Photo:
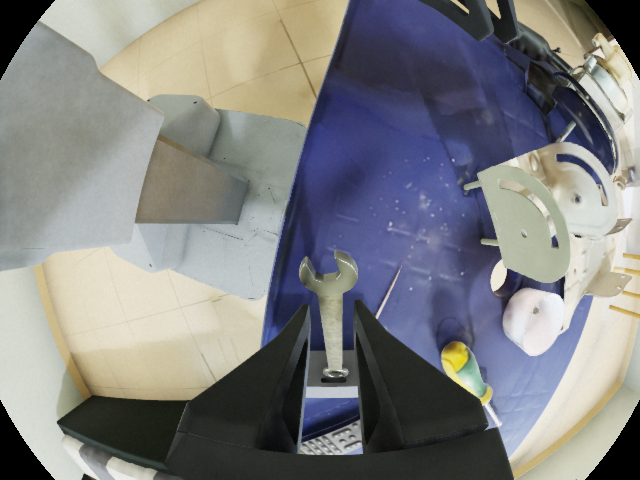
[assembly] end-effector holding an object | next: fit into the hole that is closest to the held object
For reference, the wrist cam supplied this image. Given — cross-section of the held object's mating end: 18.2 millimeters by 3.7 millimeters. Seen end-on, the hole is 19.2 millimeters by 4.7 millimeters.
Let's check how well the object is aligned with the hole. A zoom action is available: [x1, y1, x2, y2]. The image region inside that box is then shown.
[280, 310, 380, 410]
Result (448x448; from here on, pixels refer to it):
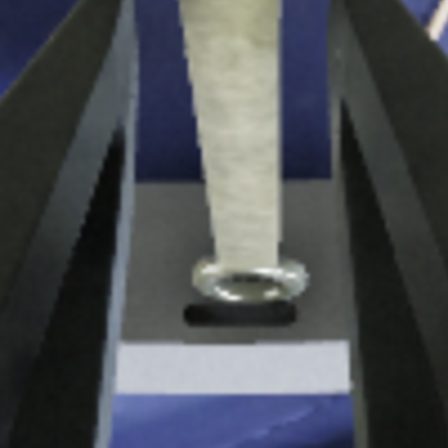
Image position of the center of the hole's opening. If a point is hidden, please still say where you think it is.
[240, 314]
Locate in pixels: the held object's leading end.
[250, 296]
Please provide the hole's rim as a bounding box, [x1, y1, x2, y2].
[182, 302, 298, 326]
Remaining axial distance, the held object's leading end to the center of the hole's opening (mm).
2.4 mm
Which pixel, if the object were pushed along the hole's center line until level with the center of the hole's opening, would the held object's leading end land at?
[250, 303]
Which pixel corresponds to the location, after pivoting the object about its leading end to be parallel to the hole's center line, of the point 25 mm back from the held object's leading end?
[248, 218]
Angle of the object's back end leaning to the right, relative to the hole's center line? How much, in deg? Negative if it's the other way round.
-1
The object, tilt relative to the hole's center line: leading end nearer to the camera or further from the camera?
Further
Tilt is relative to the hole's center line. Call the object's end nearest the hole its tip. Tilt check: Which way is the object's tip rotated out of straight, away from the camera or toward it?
The tip is rotated 10° away from the camera.
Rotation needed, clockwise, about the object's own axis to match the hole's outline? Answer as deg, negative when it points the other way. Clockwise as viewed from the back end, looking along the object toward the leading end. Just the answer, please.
-2
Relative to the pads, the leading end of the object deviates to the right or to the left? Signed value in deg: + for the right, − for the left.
2
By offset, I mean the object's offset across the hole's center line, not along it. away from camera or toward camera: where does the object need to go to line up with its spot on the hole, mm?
toward camera, 2.2 mm
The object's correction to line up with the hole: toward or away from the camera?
Toward
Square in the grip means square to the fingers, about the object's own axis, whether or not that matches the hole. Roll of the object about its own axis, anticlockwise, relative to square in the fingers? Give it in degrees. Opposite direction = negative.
-3
